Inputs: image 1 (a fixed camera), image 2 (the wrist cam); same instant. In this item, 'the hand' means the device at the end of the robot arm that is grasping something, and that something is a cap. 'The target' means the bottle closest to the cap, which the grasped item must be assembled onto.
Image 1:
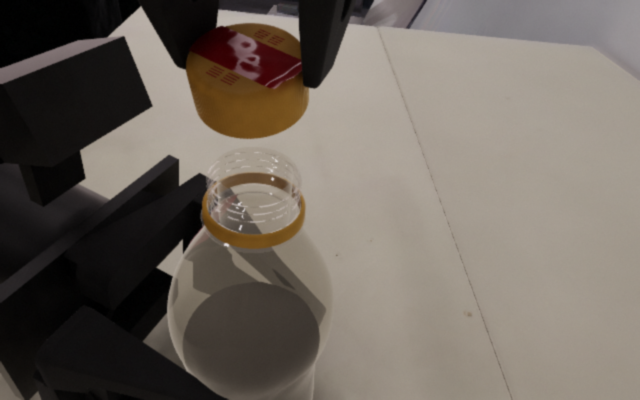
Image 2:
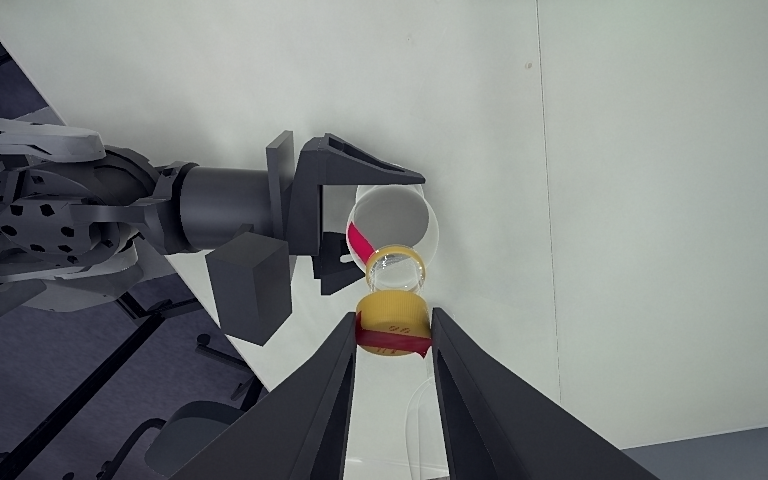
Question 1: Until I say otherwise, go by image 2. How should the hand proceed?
Swing the cap's tail end 16° closer to the camera, pivoting on its leading end. Move the cap 2.6 mm right and 4.9 mm farther from the camera. Then guide it straight on.
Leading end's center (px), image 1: (252, 97)
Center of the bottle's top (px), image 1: (255, 170)
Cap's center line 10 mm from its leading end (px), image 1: (248, 65)
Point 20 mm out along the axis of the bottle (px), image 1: (255, 106)
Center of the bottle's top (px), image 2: (396, 290)
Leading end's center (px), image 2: (392, 311)
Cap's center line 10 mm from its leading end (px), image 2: (392, 333)
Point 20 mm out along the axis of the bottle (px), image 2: (398, 320)
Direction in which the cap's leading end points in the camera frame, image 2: [0.00, -0.69, 0.72]
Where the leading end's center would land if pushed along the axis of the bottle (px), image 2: (391, 282)
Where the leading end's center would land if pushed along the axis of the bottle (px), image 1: (252, 159)
